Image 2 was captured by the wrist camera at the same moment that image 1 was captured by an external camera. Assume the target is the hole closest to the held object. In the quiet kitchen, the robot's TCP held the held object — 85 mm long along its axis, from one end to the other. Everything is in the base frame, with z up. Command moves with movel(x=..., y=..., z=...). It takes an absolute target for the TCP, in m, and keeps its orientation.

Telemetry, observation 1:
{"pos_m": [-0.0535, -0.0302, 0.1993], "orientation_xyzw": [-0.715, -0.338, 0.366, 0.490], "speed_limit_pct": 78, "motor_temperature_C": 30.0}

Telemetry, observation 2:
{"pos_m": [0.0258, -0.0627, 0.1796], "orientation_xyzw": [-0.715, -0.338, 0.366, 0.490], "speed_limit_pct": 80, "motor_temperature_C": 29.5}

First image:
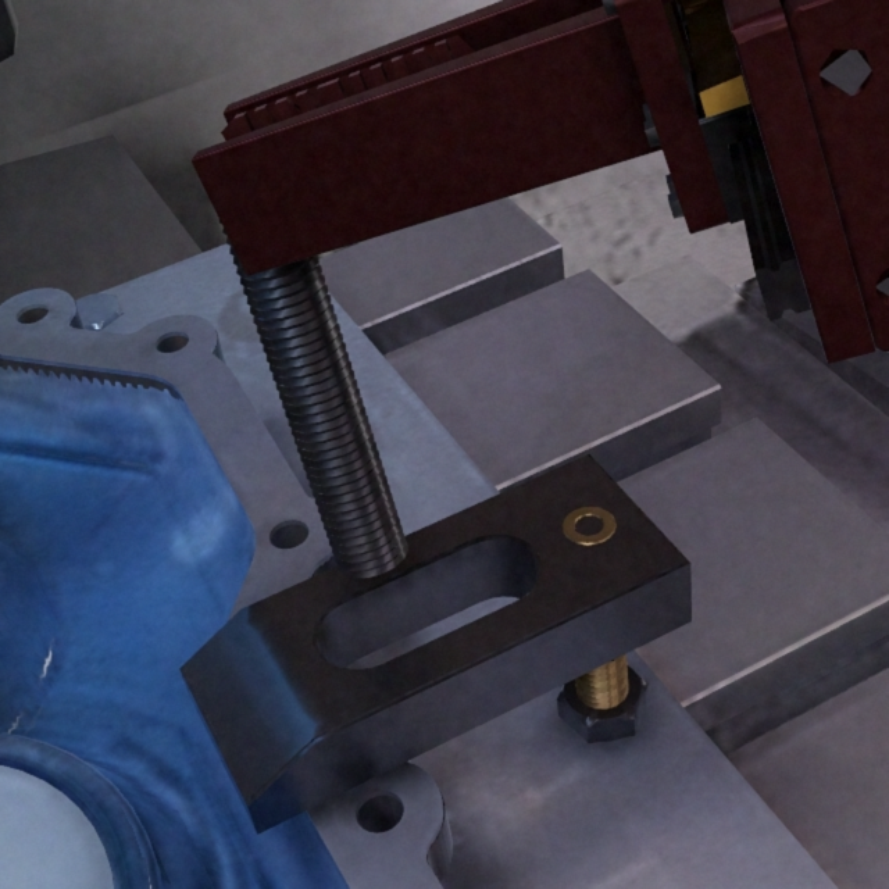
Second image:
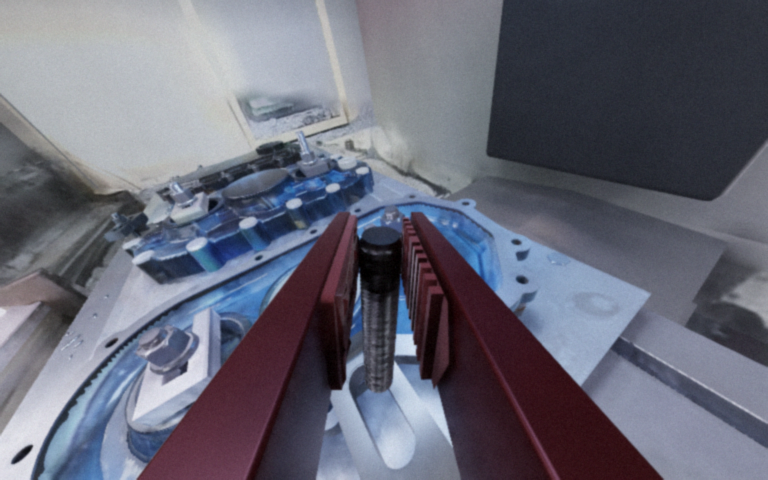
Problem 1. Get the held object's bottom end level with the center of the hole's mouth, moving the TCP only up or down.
movel(x=0.0258, y=-0.0627, z=0.1684)
